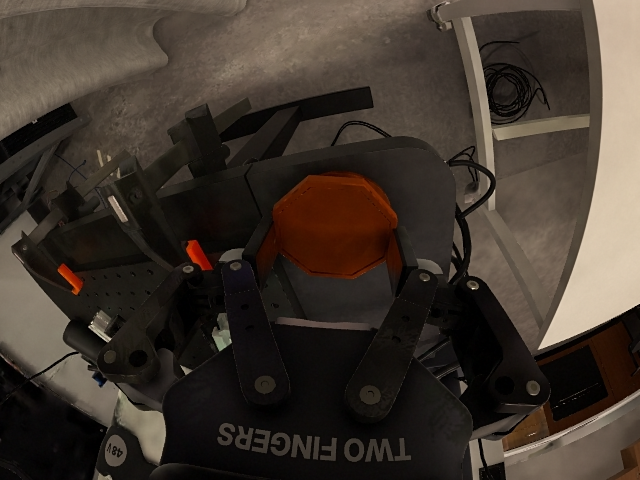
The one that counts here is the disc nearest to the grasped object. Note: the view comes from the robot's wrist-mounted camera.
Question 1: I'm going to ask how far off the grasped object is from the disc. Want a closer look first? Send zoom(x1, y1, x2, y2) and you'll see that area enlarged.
zoom(230, 80, 450, 300)
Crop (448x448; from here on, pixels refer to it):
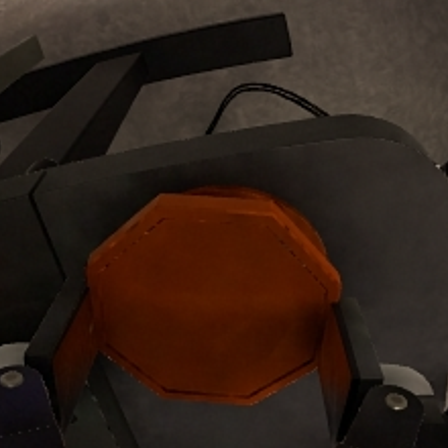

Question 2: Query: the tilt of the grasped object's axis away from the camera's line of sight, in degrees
37.1°

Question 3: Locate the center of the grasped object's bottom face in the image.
(212,302)

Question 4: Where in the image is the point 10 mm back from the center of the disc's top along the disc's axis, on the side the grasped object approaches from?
(224,305)

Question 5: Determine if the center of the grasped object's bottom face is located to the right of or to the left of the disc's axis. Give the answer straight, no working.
left

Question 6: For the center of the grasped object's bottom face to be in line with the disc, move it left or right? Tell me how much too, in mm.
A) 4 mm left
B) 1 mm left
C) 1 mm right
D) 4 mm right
D

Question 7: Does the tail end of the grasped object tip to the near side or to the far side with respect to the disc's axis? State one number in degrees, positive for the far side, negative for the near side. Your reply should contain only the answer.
0.1

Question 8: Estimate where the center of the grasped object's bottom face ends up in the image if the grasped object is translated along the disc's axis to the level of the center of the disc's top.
(215,252)

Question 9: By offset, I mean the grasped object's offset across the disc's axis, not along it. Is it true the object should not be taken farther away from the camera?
No

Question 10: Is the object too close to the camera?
Yes.

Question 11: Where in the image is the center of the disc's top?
(225,286)
